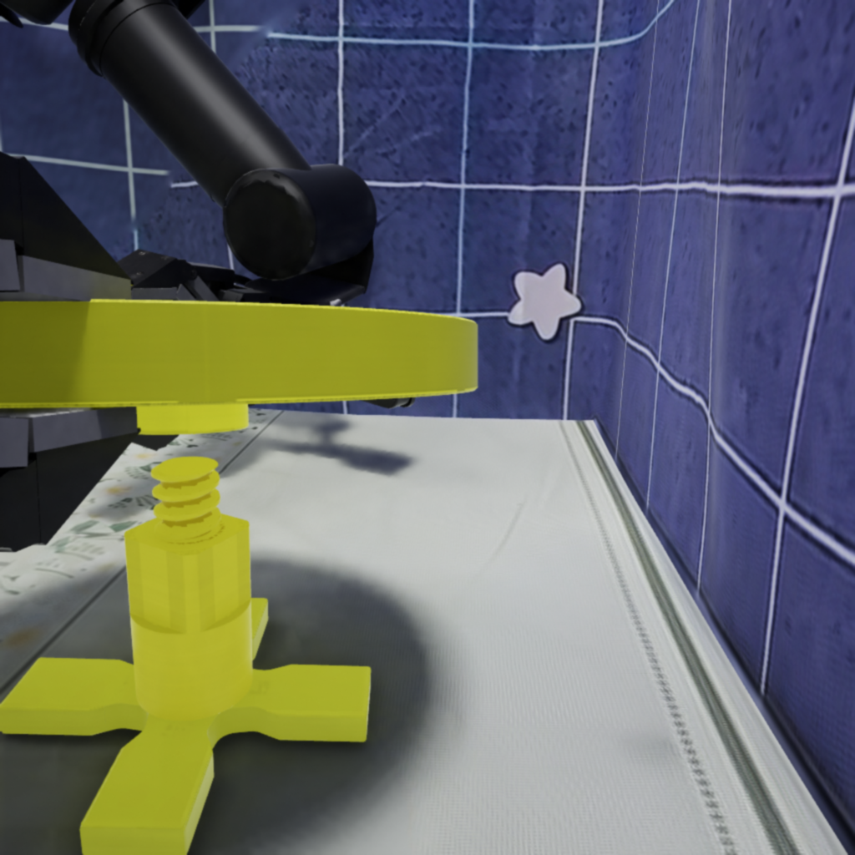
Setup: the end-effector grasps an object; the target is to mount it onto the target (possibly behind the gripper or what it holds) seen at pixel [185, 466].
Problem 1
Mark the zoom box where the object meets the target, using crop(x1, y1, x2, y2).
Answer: crop(60, 270, 290, 500)
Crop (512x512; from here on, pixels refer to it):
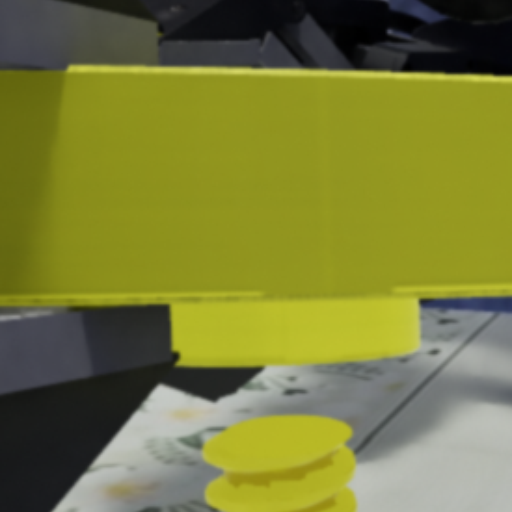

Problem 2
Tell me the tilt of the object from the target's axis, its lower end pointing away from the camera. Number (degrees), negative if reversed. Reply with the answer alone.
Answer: -12

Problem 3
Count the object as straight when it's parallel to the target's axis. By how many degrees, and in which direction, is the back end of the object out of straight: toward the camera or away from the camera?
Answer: 12°, away from the camera
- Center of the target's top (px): [280, 436]
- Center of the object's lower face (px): [277, 353]
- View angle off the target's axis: 71°
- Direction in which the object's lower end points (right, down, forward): [0.00, 1.00, 0.09]
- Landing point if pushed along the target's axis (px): [281, 436]
